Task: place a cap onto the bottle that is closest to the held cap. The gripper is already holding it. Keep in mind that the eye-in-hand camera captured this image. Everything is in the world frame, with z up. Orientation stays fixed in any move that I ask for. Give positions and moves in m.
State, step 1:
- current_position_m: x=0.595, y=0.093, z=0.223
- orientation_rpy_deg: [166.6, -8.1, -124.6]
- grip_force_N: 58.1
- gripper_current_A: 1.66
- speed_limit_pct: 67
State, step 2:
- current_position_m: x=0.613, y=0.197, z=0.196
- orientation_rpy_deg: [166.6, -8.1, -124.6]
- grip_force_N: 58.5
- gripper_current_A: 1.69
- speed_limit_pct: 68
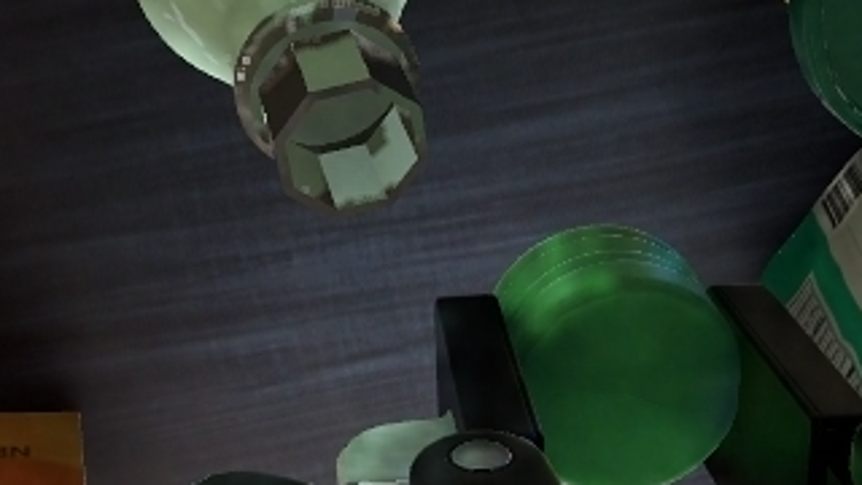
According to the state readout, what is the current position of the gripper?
x=0.613, y=0.197, z=0.196
